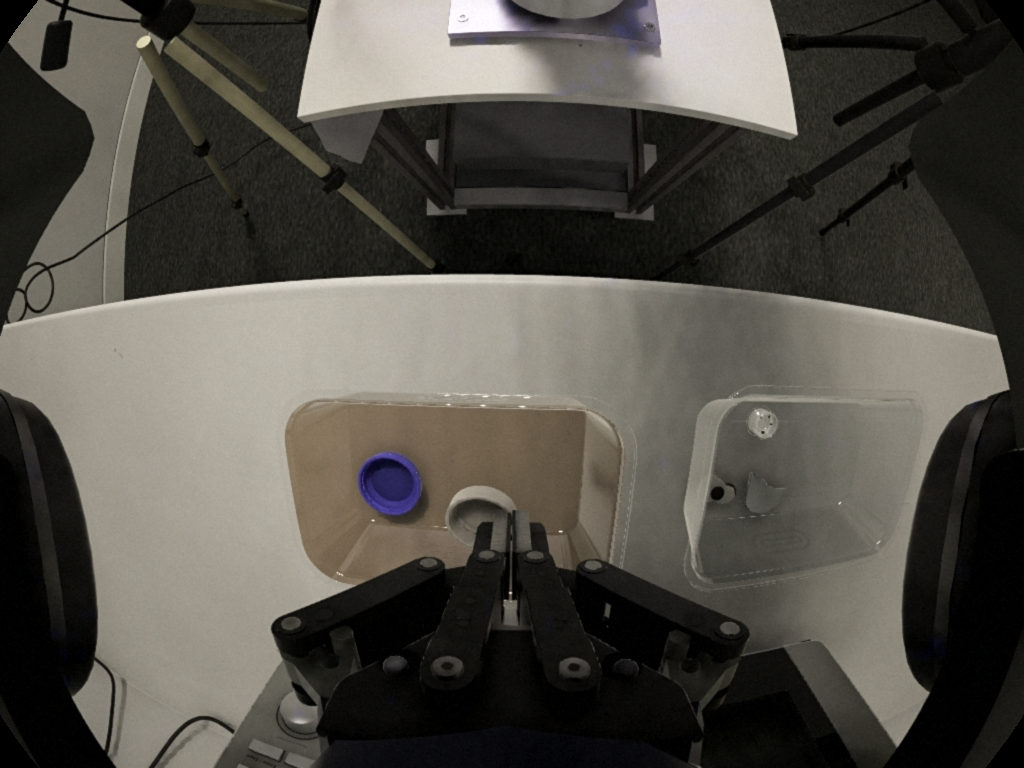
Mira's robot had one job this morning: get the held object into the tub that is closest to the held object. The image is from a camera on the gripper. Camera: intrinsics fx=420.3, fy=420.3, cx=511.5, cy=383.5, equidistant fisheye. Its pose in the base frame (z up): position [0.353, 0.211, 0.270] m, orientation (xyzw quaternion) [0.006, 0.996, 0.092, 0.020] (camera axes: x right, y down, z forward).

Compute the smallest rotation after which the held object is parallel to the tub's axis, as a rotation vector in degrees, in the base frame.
[11, -4, 0]
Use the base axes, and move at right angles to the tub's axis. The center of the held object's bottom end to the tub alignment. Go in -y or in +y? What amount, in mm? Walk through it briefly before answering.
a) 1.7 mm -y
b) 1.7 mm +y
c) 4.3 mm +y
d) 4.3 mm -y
Move right ≈ -17.2 mm, along [-0.95, 0.32, 0.00]
Move away from the camera ≈ 10.3 mm, along [0.32, 0.95, 0.00]
y: -17.2 × 0.32 + 10.3 × 0.95 = 4.3 mm
Final answer: c
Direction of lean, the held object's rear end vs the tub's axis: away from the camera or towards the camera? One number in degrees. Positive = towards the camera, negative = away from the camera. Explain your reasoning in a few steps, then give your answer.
If it were straight, the held object would be seen about 29° from end-on
It's seen about 41° from end-on
Its rear end leans 41 - 29 = 12° away from the camera, so its leading end points towards the camera
Final answer: -12
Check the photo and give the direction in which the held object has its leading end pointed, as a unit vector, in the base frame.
[-0.07, -0.19, -0.98]
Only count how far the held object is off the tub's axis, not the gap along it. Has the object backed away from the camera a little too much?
No
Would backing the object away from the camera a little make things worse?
No
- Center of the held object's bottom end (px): [483, 512]
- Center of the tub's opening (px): [443, 512]
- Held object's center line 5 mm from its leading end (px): [481, 519]
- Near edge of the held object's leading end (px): [492, 487]
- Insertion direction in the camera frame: [0.04, -0.18, 0.98]
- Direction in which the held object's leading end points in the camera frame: [0.10, -0.37, 0.92]
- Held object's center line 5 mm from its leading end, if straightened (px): [482, 518]
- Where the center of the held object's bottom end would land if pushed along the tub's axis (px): [485, 505]
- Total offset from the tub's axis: 20.1 mm
